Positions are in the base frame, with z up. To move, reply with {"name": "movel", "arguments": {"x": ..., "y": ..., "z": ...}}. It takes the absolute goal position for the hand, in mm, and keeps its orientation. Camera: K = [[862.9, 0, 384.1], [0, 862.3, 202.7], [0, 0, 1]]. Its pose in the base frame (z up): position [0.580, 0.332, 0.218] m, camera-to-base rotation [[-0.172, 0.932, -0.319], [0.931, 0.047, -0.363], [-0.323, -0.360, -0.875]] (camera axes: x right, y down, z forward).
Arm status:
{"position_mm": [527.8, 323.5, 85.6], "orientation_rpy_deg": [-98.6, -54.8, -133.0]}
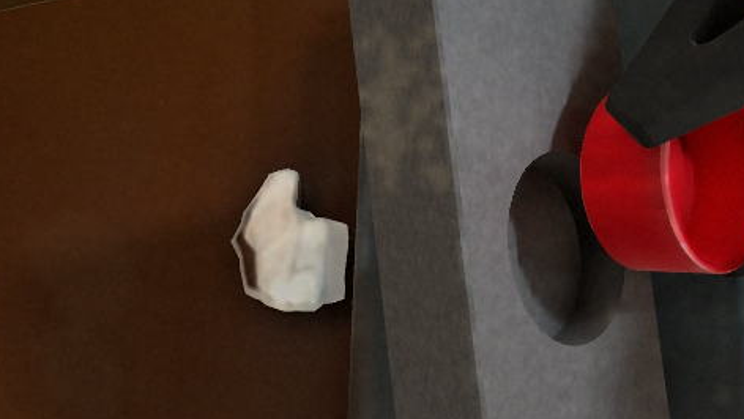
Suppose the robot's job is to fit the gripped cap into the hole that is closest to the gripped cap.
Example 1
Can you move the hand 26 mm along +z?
{"name": "movel", "arguments": {"x": 527.8, "y": 323.5, "z": 111.6}}
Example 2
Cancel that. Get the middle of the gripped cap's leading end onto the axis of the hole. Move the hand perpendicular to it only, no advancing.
{"name": "movel", "arguments": {"x": 541.5, "y": 320.4, "z": 91.6}}
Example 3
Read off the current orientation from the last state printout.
[-98.6, -54.8, -133.0]
